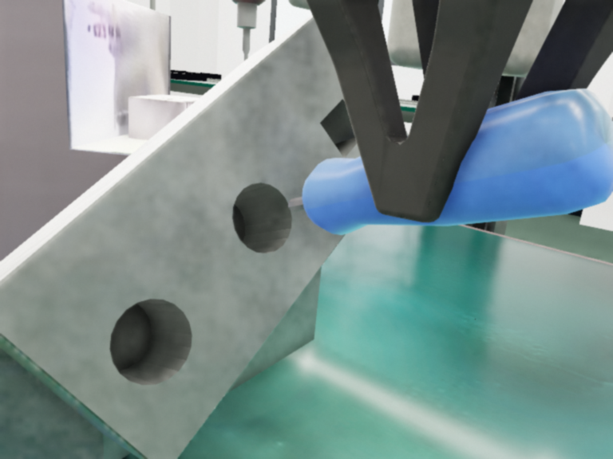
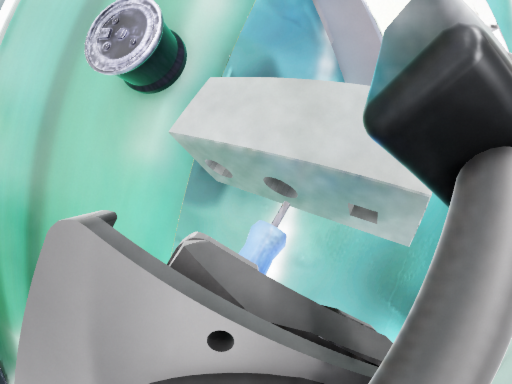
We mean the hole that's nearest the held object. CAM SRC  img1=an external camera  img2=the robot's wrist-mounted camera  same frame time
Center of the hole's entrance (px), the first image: (263, 217)
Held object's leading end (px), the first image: (293, 205)
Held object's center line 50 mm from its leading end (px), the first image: (422, 179)
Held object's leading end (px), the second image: (287, 202)
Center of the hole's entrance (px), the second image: (280, 187)
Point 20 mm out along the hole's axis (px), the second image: (263, 219)
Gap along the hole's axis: 6 mm
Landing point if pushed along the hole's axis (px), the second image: (292, 193)
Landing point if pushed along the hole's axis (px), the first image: (280, 208)
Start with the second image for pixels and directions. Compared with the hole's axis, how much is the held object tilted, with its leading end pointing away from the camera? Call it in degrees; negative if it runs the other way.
-1
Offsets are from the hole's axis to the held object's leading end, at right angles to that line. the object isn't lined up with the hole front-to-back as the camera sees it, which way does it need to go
back, away from the camera
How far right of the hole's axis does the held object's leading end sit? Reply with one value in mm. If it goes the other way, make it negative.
7
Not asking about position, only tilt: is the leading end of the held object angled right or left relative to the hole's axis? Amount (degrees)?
Right, 2 degrees
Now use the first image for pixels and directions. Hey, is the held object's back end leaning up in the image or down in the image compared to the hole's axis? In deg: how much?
Down, 1 degree
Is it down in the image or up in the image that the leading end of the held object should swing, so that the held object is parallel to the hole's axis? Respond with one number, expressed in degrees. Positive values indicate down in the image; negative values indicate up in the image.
1
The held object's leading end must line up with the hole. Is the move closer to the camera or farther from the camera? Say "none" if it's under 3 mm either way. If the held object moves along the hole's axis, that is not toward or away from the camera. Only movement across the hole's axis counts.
Closer
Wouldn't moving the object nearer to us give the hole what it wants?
Yes
